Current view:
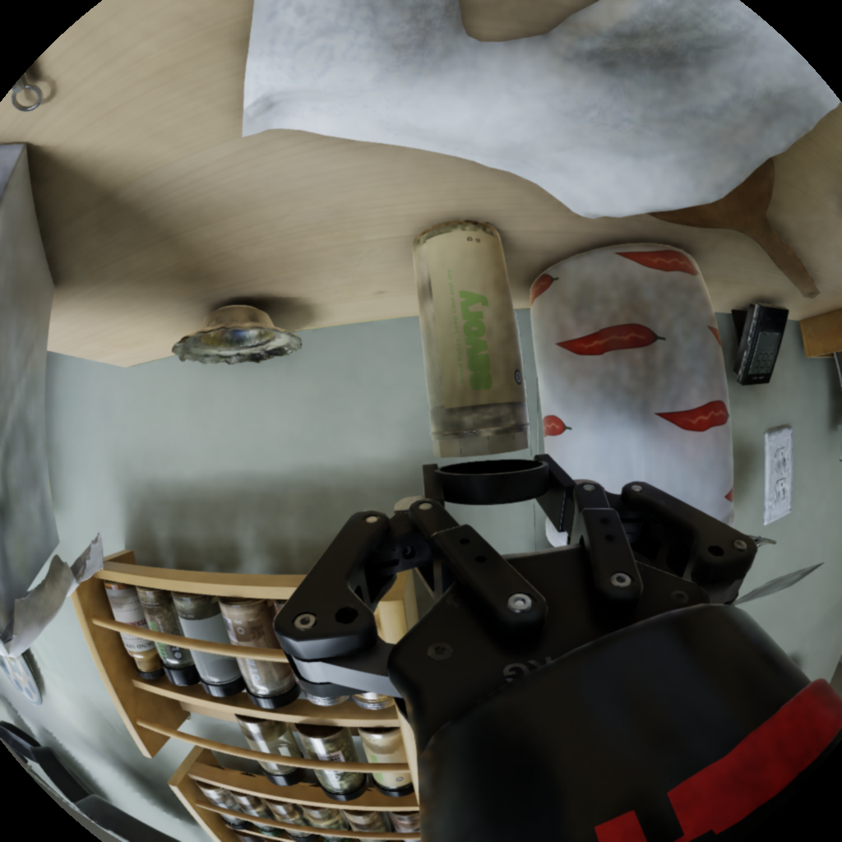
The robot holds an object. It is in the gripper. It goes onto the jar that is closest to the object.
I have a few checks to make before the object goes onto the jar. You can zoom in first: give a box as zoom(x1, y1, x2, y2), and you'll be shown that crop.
zoom(410, 340, 620, 550)
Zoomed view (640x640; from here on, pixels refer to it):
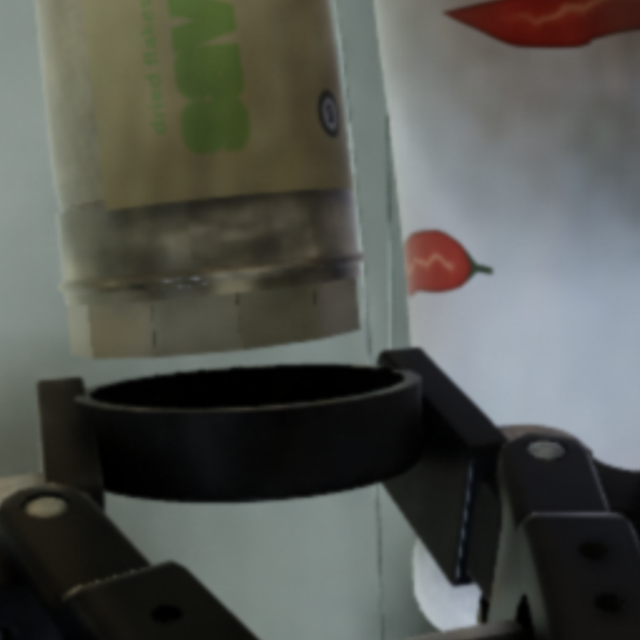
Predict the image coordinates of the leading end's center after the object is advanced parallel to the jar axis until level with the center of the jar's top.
[243, 341]
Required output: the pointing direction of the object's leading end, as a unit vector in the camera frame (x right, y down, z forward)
[-0.06, -1.00, 0.01]
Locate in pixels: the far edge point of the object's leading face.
[243, 366]
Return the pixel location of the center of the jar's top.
[218, 339]
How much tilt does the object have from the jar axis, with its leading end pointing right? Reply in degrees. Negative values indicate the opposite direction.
2
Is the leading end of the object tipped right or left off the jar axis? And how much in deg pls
right, 2 deg
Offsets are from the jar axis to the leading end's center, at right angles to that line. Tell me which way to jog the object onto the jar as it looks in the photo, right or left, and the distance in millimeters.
Left, 4 millimeters
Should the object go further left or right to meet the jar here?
left
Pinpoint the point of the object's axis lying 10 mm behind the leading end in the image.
[249, 452]
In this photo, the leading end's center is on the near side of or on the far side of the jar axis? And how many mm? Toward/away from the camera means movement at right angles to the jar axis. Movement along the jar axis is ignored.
Hard to tell from this view: probably between 24 mm to the near side and 3 mm to the near side. I'd look again from closer, or from another side.
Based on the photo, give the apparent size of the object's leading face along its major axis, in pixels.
347 px
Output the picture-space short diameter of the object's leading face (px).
45 px
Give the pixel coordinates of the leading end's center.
[246, 384]
